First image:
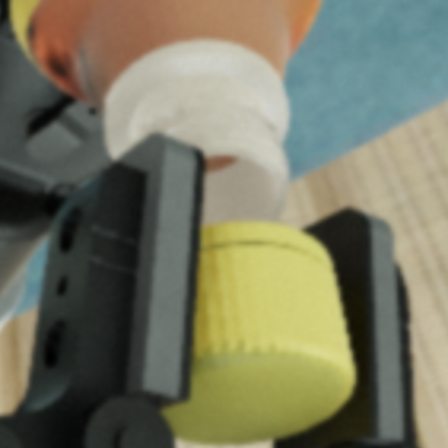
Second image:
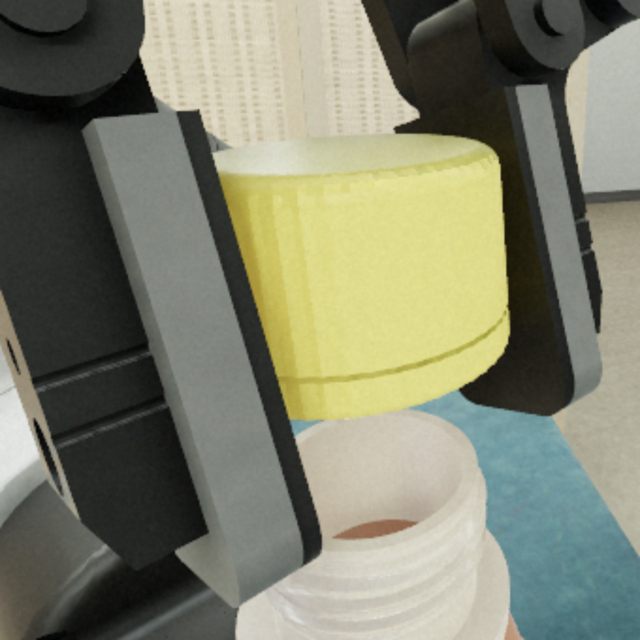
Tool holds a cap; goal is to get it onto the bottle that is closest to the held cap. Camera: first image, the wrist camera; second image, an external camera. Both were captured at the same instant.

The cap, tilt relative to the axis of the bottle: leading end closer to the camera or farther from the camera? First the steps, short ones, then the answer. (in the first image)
If it were straight, the cap would be seen about 53° from end-on
It's seen about 57° from end-on
Its tail end leans 57 - 53 = 4° farther from the camera, so its leading end points closer to the camera
Answer: Closer
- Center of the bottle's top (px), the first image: (214, 203)
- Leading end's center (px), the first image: (230, 280)
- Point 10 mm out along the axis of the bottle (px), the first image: (223, 249)
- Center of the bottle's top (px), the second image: (372, 468)
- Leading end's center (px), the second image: (367, 347)
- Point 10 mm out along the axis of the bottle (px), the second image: (367, 396)
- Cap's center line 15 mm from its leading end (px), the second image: (351, 213)
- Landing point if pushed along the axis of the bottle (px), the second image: (375, 469)
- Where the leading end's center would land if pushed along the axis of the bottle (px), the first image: (214, 202)
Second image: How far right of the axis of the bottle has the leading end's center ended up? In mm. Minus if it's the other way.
0.3
